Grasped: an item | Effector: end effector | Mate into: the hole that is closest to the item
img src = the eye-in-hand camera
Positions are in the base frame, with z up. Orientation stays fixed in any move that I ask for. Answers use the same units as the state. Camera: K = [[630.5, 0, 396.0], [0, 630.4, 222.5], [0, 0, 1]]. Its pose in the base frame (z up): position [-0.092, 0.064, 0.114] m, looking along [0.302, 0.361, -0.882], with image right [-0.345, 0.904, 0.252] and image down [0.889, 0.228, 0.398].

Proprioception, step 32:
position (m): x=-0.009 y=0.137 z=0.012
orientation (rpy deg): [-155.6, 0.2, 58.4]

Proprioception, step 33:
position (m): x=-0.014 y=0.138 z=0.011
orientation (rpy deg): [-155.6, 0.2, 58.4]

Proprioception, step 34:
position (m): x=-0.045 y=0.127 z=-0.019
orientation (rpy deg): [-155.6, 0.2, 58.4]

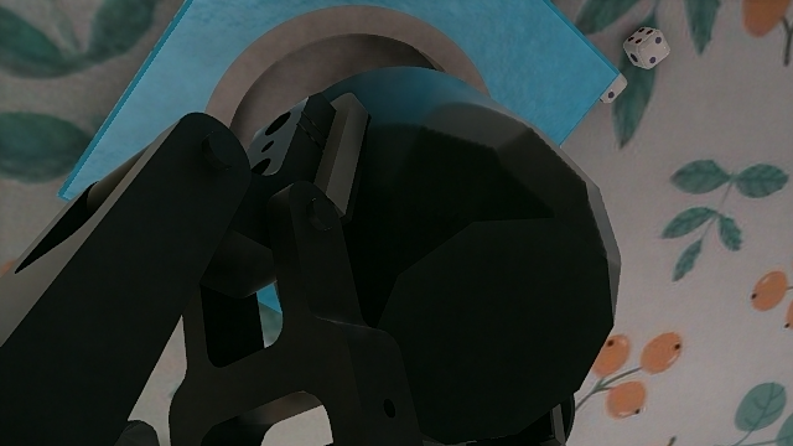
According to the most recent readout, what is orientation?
[-155.6, 0.2, 58.4]
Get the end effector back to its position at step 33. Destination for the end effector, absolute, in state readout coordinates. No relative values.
x=-0.014 y=0.138 z=0.011
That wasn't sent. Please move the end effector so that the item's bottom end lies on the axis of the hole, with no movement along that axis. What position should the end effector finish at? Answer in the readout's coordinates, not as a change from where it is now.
x=-0.047 y=0.119 z=-0.019
